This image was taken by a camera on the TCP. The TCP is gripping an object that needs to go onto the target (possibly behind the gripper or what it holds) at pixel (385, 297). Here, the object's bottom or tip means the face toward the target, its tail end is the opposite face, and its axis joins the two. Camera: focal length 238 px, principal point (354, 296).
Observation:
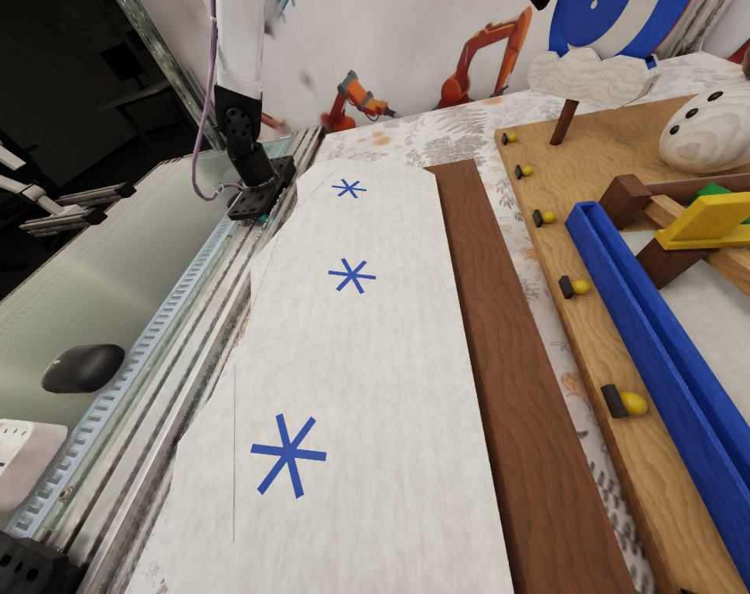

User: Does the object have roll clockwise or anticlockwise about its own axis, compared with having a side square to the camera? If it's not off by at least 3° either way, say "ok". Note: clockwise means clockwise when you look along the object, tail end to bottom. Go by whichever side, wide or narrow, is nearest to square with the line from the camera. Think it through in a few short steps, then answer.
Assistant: Across its bottom, its midline runs from (253, 268) to (453, 292)
Square to the camera, that would run from (252, 269) to (452, 290)
So it's rolled about 1° clockwise
Final answer: ok
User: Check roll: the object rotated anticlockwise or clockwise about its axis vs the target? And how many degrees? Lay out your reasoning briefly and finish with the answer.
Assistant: Across its bottom, its midline runs from (253, 268) to (453, 292)
Matched to the target, that would run from (253, 268) to (453, 292)
So it's rolled about 0°
Final answer: 0°
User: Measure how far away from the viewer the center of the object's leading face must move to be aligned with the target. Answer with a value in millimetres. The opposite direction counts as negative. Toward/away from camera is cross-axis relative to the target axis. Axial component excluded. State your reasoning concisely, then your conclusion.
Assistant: Bottom at (353, 280), target at (385, 297)
Gap along the axis ≈ 22.7 mm
Pushed straight on, it lands at (360, 299)
Its miss has a component of 4.8 px away from the viewer
Scale that way ≈ 1.14 px/mm
Offset = 4.8 / 1.14 = 4.2 mm
Final answer: -4.2
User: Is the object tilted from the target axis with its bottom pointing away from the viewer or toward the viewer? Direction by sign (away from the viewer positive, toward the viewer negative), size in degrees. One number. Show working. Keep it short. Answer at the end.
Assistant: Bottom at (353, 280)
10 mm back along its center line: (354, 270)
If it were straight, that would be at (349, 270)
The difference has a component of 0.9 px toward the viewer
At about 1.19 px/mm, that's 0.9 / 1.19 = 0.8 mm
Its tail end leans asin(0.8 / 10) = 5° that way, so its bottom points away from the viewer
Final answer: 5
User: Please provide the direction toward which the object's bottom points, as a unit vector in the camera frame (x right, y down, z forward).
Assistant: [-0.07, 0.56, 0.82]
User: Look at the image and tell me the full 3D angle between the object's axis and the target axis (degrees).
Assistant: 17°
